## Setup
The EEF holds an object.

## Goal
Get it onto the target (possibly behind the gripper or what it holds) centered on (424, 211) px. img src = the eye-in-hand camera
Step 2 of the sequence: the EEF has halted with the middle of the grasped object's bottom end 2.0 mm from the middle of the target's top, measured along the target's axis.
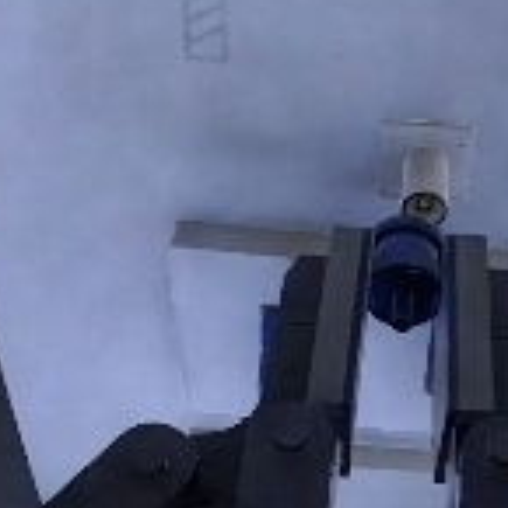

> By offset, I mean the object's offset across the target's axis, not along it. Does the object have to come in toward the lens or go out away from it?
in
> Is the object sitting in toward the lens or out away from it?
out
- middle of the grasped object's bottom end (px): (406, 247)
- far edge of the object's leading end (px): (405, 280)
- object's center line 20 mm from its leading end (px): (402, 315)
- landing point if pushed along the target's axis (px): (407, 240)
